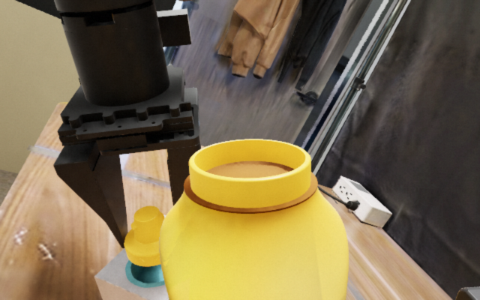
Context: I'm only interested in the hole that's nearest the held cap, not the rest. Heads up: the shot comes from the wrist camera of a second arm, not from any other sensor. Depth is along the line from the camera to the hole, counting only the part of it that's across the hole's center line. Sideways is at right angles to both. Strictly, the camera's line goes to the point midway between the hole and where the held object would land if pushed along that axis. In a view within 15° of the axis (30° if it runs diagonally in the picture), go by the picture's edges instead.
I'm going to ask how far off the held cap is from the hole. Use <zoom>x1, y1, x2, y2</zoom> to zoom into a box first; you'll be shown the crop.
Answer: <zoom>90, 170, 220, 300</zoom>
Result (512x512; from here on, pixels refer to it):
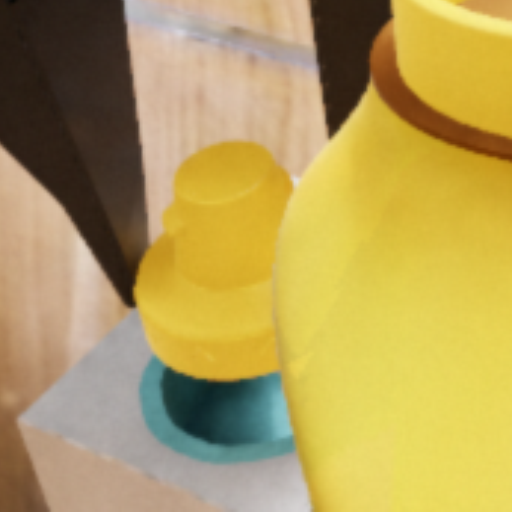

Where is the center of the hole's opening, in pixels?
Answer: (264, 364)

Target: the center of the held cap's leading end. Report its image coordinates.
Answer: (255, 298)

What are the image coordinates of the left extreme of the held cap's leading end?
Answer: (145, 332)

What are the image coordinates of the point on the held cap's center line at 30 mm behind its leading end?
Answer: (223, 172)

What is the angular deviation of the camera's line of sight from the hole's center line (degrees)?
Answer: 47 degrees

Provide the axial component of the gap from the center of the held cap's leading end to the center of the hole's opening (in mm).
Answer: 32.3 mm

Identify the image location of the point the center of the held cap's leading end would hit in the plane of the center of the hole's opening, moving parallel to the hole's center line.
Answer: (284, 420)

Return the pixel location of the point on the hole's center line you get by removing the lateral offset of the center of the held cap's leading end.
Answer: (234, 245)

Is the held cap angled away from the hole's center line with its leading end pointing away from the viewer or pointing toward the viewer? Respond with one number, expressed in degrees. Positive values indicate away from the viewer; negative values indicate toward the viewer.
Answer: 0

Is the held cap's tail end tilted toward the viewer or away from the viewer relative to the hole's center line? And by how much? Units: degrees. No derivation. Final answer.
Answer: 0 degrees

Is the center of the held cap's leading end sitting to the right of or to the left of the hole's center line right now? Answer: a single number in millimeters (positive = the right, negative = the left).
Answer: +1.4

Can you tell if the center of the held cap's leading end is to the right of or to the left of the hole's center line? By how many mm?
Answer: Right, 1.4 mm

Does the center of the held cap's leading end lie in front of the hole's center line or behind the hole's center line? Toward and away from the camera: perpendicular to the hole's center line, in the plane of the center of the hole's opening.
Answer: In front

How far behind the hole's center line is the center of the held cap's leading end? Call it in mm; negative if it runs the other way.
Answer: -16.9
